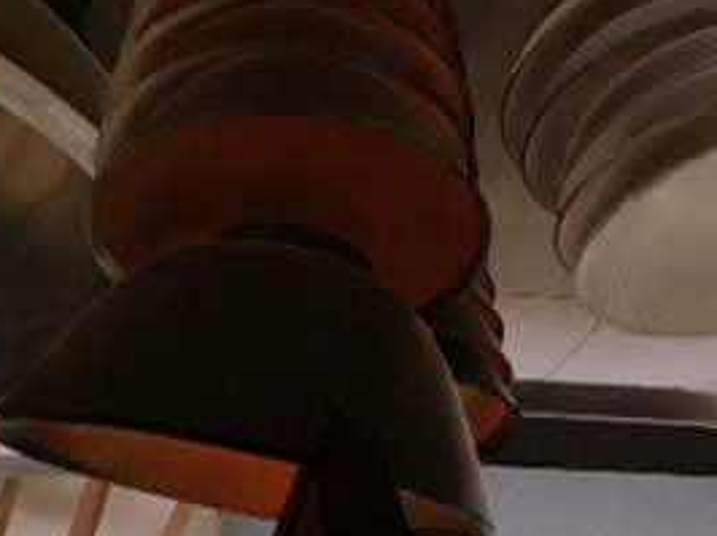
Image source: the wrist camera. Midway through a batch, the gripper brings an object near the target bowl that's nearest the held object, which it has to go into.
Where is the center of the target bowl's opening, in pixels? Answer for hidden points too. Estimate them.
(288, 255)
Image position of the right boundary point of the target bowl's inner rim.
(476, 261)
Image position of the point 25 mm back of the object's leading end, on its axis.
(275, 343)
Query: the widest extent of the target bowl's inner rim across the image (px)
389
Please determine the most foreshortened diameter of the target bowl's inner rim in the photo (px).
227
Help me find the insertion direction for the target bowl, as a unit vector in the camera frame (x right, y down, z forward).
[0.01, -0.81, 0.58]
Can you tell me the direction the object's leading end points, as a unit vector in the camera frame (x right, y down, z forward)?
[0.19, -0.85, 0.49]
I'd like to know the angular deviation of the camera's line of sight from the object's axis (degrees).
63
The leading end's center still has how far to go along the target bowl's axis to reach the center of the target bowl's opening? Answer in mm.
8 mm
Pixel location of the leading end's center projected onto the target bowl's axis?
(287, 275)
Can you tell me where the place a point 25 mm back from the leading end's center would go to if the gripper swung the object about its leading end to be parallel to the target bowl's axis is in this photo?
(291, 341)
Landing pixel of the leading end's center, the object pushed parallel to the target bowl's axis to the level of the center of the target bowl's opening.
(293, 245)
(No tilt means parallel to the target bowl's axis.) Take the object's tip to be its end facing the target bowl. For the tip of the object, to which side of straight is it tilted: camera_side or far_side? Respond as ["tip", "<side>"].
["tip", "camera_side"]
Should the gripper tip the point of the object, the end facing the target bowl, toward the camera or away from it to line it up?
Away from it
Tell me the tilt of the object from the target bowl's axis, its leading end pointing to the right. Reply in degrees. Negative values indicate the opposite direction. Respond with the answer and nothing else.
10
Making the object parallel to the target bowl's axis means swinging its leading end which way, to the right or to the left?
left
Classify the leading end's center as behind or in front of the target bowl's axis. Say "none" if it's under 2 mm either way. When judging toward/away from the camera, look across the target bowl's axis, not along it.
in front
